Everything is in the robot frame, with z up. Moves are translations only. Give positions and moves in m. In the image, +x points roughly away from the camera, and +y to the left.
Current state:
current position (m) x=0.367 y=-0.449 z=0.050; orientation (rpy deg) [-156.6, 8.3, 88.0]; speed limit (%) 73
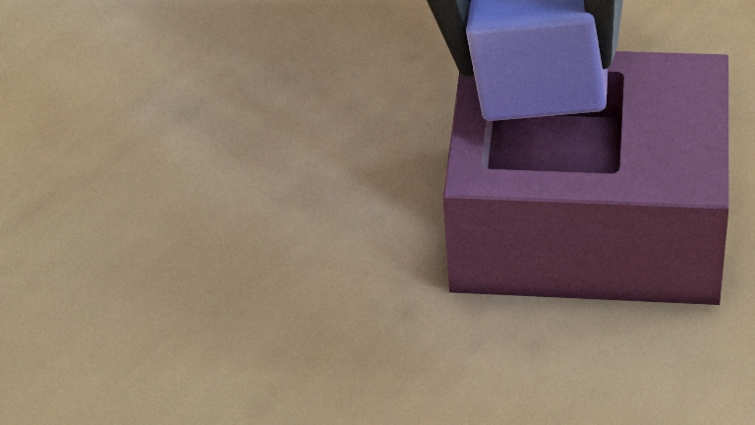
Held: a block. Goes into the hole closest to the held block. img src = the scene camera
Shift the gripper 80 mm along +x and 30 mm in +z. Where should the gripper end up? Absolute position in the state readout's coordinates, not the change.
x=0.447 y=-0.449 z=0.080

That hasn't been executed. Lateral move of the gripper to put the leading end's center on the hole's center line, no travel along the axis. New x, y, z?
x=0.363 y=-0.451 z=0.050
